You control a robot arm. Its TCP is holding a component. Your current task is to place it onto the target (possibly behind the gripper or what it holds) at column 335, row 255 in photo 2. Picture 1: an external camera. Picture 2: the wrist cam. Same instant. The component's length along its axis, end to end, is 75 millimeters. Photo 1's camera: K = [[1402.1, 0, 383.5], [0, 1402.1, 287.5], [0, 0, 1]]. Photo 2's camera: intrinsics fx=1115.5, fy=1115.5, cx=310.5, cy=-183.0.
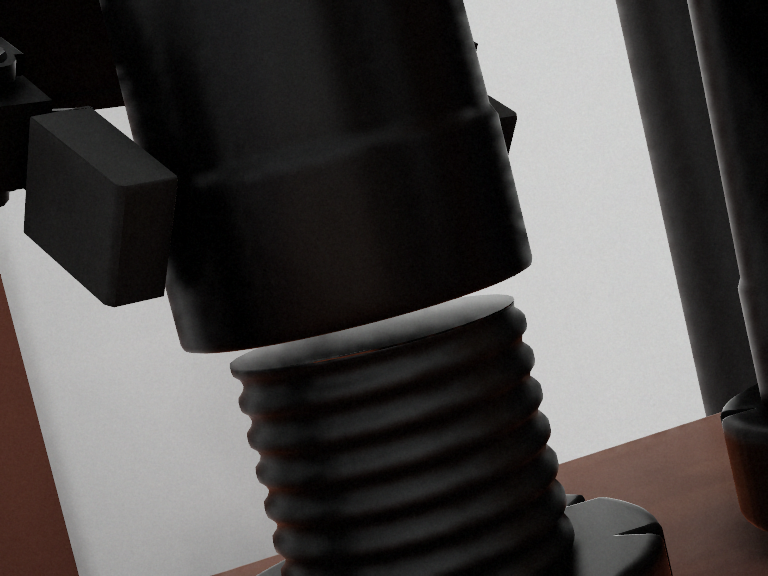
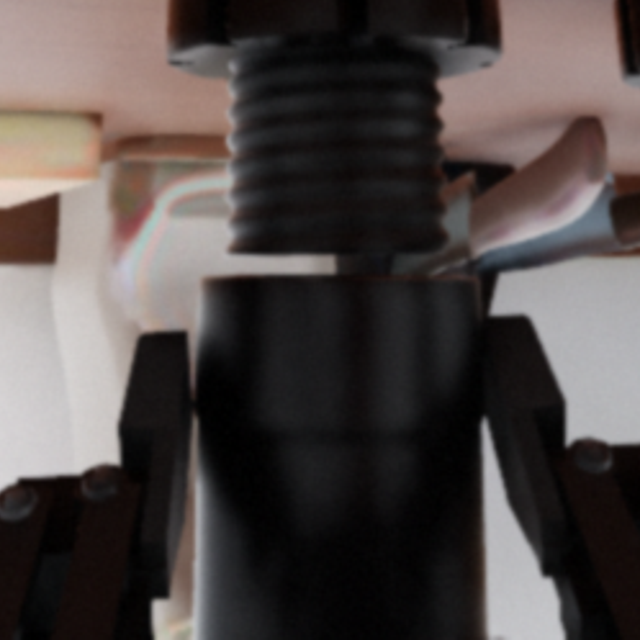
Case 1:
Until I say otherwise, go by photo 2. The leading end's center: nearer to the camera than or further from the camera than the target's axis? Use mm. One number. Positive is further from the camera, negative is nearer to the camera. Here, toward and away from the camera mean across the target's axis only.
-2.1
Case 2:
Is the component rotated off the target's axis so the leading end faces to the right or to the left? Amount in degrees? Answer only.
Right, 1 degree
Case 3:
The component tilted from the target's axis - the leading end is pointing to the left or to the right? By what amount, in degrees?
Right, 1 degree
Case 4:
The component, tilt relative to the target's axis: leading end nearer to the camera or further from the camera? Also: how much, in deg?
0 degrees
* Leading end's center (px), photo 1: x=358, y=305
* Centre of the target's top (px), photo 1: x=372, y=329
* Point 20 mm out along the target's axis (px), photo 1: x=333, y=165
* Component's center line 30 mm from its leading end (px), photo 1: x=296, y=60
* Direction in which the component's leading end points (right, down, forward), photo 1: [0.24, 0.97, 0.10]
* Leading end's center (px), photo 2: x=338, y=276
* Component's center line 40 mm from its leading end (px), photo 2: x=340, y=581
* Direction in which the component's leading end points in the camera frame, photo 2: [0.00, -0.93, 0.37]
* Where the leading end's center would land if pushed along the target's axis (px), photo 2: x=338, y=255
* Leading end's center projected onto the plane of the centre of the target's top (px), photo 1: x=363, y=329
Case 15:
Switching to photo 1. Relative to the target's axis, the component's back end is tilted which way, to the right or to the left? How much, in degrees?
Left, 1 degree
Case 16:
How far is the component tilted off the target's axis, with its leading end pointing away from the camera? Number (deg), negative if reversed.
0
